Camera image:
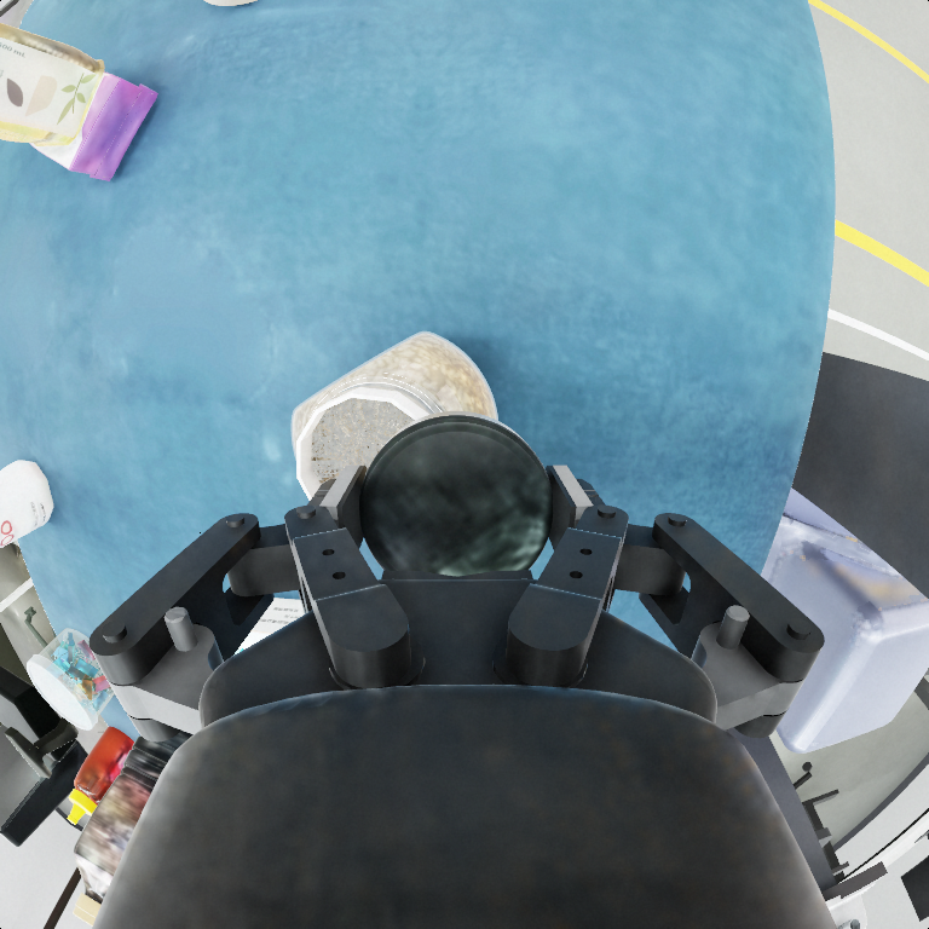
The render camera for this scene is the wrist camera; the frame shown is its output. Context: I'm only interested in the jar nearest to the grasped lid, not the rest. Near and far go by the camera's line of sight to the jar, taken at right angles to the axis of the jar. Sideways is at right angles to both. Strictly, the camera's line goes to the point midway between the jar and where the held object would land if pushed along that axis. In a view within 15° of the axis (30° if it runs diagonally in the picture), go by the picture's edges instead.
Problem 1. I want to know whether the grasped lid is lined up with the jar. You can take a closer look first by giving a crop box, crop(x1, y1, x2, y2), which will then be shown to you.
crop(240, 230, 750, 740)
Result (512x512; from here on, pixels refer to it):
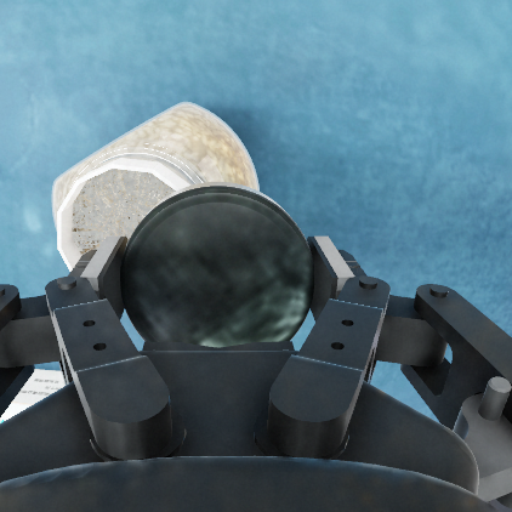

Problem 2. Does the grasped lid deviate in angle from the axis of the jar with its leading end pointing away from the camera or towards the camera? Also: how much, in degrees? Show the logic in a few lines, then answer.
If it were straight, the grasped lid would be seen about 25° from end-on
It's seen about 17° from end-on
Its back end leans 25 - 17 = 8° towards the camera, so its leading end points away from the camera
Answer: Away, 8 deg

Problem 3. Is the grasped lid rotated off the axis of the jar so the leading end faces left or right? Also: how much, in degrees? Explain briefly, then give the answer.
Leading end at (217, 272)
10 mm back along its center line: (217, 281)
If it were straight, that would be at (215, 285)
The difference has a component of 0.4 px right
At about 3.05 px/mm, that's 0.4 / 3.05 = 0.1 mm
Its back end leans asin(0.1 / 10) = 1° that way, so its leading end points left
Answer: Left, 1 deg

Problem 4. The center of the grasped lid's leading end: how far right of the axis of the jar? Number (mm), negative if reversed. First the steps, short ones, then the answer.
Leading end at (217, 272), jar at (127, 241)
Gap along the axis ≈ 6.2 mm
Pushed straight on, it lands at (218, 265)
Its miss has a component of 93.8 px right
Scale that way ≈ 2.78 px/mm
Offset = 93.8 / 2.78 = 33.7 mm
Answer: 33.7

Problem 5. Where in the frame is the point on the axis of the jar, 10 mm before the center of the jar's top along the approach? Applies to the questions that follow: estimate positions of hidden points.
(120, 251)

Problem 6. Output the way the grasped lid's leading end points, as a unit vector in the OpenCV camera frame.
[-0.02, -0.22, 0.98]

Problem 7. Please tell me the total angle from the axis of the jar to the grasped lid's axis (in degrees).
9 deg
